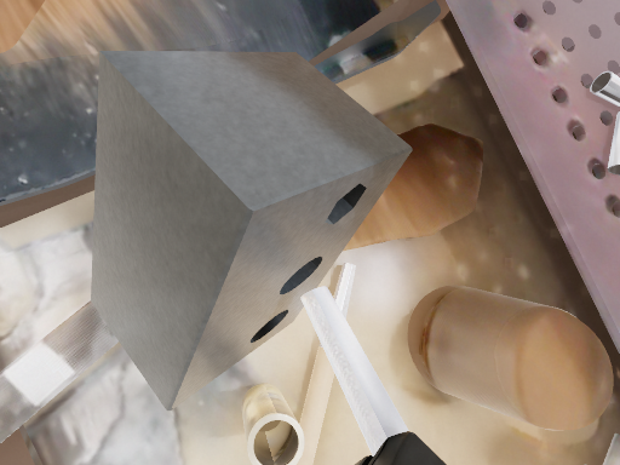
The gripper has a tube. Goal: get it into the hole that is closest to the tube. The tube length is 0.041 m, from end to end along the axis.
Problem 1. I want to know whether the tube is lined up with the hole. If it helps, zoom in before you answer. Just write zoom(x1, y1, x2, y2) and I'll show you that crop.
zoom(260, 210, 500, 450)
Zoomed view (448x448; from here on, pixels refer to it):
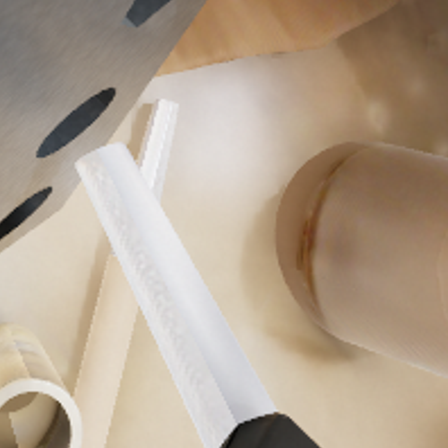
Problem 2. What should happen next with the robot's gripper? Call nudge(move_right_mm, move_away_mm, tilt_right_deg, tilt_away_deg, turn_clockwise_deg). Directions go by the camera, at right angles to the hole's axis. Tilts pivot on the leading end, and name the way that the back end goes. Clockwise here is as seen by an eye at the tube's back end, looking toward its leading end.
nudge(0.5, 2.2, 15, 8, 0)
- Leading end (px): x=99, y=153
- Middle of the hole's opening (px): x=77, y=122
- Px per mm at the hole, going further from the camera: 2.0
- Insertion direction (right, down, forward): [-0.67, -0.68, 0.30]
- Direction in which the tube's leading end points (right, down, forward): [-0.43, -0.79, 0.44]
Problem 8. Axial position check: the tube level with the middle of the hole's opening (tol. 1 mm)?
No
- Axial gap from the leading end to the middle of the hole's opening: 0.0048 m
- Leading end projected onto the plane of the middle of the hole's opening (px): x=70, y=122
